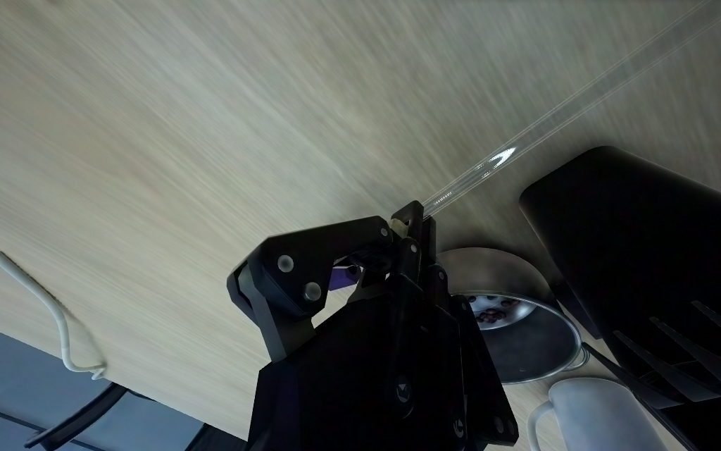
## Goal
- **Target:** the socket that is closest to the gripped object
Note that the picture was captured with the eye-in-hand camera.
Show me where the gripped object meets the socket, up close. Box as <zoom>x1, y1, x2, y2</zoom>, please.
<zoom>310, 220, 410, 320</zoom>
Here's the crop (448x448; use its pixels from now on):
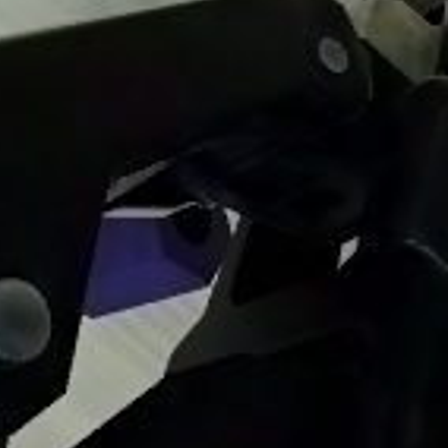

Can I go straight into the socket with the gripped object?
Not yet. Swing the gripped object's back end 14° toward the bottom of the picture and 4° away from the viewer, pivoting on its leading end. Move the gripped object 4 mm toward the bottom of the picture and 1 mm toward the viewer. Then guide it straight in.
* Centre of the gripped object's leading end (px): (196, 183)
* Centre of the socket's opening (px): (190, 210)
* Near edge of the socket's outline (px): (171, 216)
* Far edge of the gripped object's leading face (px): (212, 177)
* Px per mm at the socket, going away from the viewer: 3.3
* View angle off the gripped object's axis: 55°
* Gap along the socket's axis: 2 mm
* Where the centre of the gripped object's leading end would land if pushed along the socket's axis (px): (186, 186)
